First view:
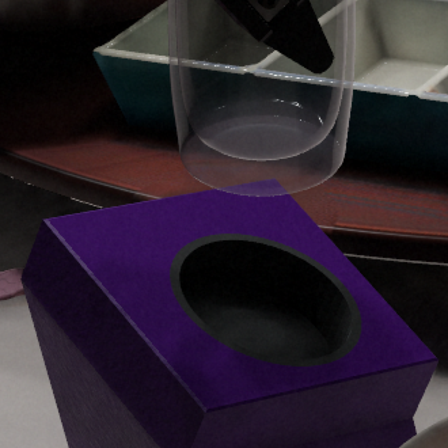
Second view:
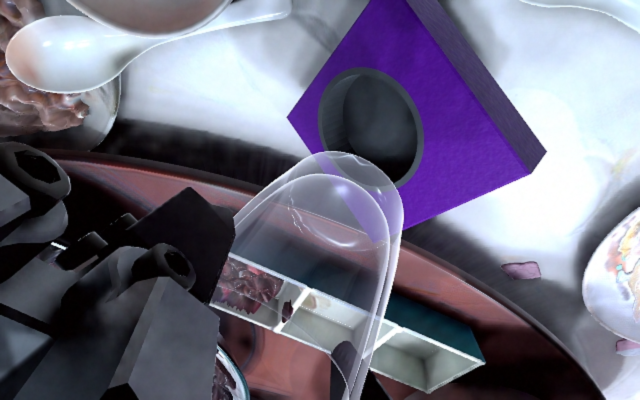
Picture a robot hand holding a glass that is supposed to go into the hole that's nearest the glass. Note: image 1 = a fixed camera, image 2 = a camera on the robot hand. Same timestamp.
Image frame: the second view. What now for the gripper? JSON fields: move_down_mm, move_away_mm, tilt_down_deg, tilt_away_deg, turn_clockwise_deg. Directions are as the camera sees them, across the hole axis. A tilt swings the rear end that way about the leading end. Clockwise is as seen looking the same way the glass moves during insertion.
{"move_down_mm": -21.6, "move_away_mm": 3.3, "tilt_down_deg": -14, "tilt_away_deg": 14, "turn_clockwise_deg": 0}
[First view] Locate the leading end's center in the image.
(262, 155)
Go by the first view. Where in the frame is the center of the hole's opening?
(266, 298)
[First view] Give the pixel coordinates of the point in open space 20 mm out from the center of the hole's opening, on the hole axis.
(287, 248)
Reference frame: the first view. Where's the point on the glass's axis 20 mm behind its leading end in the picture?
(262, 97)
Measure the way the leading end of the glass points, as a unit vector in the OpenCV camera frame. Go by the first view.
[-0.01, 0.86, 0.50]
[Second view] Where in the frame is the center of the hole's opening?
(364, 134)
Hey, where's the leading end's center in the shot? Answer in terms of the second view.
(342, 205)
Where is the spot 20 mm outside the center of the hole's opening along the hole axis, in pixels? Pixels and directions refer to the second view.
(338, 148)
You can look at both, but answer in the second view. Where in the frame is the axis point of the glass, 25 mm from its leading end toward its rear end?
(318, 245)
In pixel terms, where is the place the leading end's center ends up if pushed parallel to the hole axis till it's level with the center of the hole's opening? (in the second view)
(392, 170)
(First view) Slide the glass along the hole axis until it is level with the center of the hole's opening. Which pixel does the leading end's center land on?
(222, 253)
